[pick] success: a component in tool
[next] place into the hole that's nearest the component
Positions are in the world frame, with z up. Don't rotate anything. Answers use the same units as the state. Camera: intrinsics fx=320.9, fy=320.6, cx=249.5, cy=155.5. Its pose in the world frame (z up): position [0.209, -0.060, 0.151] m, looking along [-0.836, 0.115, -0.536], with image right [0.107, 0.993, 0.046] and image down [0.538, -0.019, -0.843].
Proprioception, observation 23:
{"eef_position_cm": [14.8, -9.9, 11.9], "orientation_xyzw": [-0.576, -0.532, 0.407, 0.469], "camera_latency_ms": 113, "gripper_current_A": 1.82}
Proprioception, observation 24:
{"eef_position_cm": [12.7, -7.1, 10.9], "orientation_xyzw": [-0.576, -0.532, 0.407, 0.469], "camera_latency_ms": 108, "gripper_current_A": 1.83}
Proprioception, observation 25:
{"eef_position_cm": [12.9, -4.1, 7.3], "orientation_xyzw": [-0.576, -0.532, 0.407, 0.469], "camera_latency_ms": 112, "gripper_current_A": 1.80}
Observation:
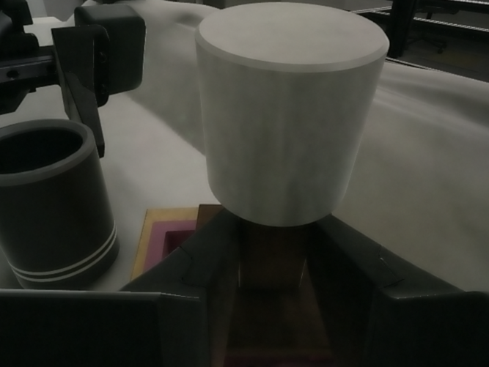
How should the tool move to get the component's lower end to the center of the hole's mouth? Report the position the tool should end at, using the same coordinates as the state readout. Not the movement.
[12.9, -5.3, 6.7]

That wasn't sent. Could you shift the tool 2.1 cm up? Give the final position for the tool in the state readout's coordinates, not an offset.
[12.9, -4.1, 9.4]
